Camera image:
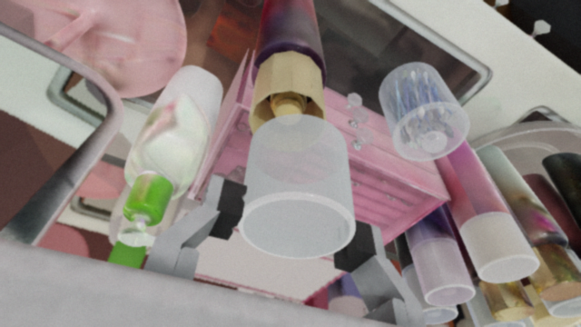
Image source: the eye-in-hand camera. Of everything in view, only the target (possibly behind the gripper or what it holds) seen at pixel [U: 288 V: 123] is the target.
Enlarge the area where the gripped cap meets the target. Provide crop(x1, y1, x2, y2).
crop(170, 0, 420, 250)
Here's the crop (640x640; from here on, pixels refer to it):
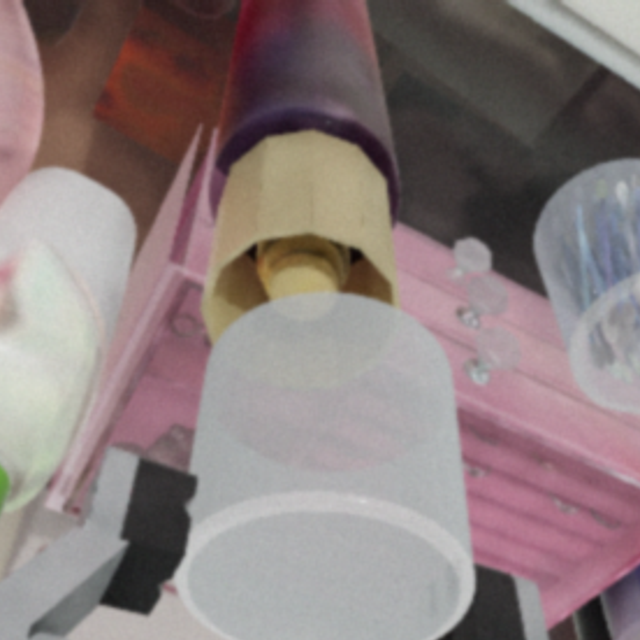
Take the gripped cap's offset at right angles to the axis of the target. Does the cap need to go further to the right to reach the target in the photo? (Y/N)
N
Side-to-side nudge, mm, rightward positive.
-5 mm
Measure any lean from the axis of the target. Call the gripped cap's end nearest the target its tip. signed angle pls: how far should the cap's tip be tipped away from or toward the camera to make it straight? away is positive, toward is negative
+3°
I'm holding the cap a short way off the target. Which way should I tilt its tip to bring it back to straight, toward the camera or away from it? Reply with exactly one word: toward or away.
away
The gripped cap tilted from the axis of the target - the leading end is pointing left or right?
right
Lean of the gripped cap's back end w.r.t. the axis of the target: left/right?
left
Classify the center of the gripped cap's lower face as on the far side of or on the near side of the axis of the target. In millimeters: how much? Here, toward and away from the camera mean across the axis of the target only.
3 mm to the far side
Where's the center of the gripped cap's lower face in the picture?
(328, 390)
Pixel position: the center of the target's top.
(302, 316)
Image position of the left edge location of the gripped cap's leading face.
(205, 386)
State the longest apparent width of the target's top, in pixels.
200
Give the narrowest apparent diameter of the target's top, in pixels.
163
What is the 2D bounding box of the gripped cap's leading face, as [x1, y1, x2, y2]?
[205, 292, 453, 470]
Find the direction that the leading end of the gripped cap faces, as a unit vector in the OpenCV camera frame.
[0.05, -0.72, 0.69]
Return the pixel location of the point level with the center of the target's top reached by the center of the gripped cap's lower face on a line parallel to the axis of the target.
(327, 328)
